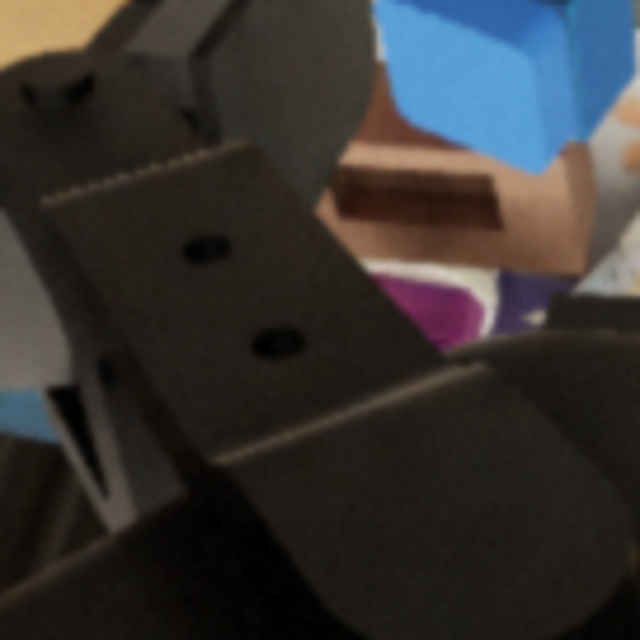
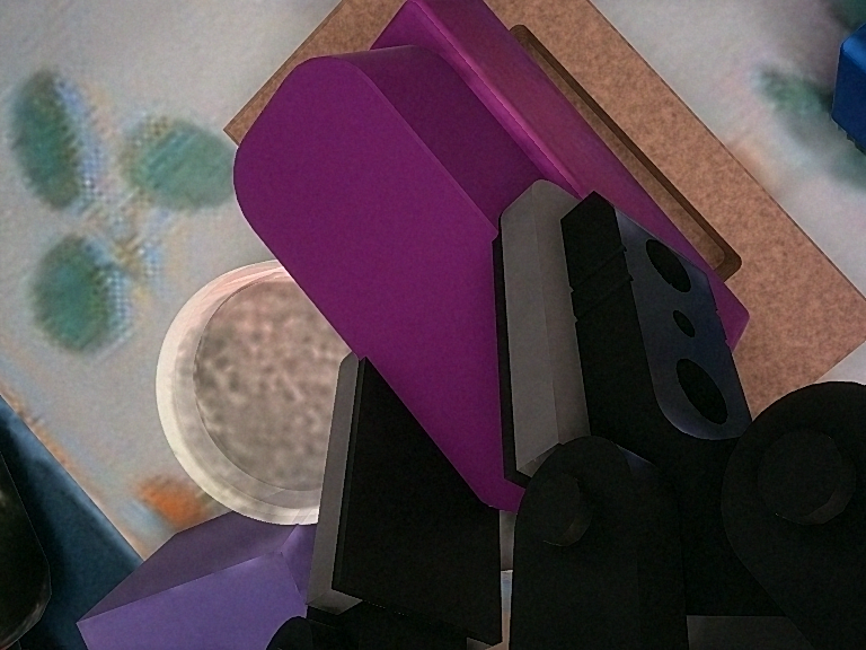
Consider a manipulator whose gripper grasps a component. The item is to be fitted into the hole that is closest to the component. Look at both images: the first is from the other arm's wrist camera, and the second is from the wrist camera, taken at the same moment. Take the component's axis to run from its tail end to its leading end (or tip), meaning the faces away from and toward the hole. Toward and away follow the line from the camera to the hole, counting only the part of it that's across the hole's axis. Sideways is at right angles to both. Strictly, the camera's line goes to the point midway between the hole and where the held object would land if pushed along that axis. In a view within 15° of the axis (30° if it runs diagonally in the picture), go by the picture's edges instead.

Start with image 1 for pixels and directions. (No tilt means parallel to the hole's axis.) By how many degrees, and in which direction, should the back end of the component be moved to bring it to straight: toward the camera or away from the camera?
24°, toward the camera
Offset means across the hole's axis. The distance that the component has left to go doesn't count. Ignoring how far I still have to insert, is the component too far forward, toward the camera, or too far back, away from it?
It's too far back.
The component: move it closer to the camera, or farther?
Closer
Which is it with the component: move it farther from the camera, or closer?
Move it closer to the camera, 6 mm.
